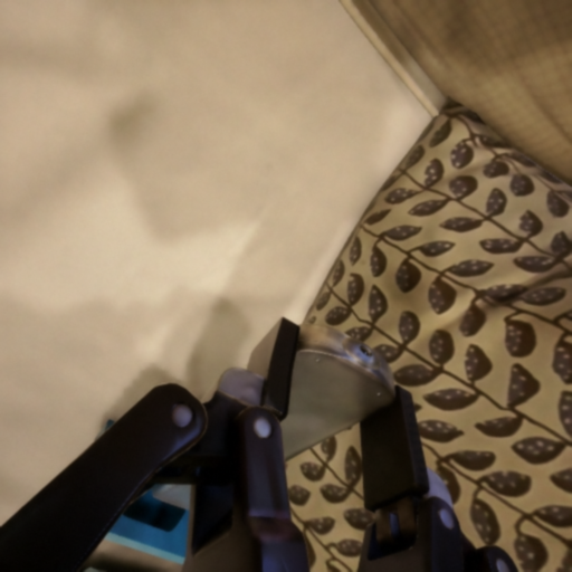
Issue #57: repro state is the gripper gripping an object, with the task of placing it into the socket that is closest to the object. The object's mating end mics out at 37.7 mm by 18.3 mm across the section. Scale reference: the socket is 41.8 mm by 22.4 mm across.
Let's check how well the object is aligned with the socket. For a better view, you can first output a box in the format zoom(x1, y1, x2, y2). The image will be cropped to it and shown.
zoom(100, 430, 240, 570)
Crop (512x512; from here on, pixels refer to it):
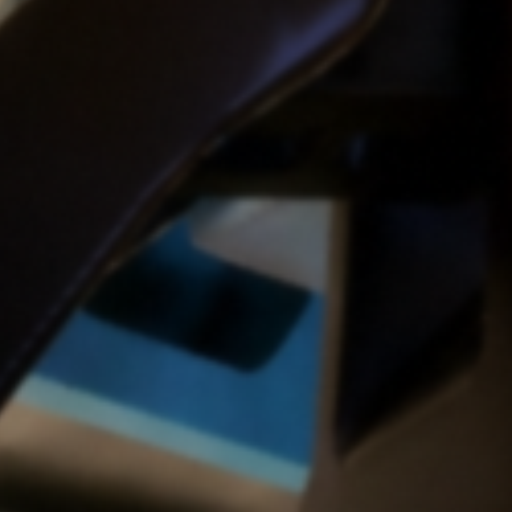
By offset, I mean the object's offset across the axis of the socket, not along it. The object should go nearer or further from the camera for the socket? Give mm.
Nearer, 9 mm.
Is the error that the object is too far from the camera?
Yes
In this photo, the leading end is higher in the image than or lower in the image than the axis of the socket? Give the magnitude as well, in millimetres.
3 mm higher
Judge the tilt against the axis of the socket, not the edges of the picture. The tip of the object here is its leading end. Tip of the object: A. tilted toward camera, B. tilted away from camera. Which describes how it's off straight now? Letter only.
B
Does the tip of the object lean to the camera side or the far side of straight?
It leans to the far side, by 8°.
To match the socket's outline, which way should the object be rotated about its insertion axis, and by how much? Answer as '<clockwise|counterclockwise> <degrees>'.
counterclockwise 2
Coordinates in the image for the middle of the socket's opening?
[200, 263]
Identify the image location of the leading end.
[261, 237]
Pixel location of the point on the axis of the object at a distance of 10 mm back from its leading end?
[285, 220]
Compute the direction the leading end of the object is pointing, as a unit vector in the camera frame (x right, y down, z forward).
[-0.56, 0.60, 0.57]
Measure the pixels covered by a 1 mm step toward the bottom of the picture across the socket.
7.4
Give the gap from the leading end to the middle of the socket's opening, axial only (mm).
2
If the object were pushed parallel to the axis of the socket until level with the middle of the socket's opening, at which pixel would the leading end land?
[255, 238]
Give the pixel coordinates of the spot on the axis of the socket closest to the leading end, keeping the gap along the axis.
[206, 262]
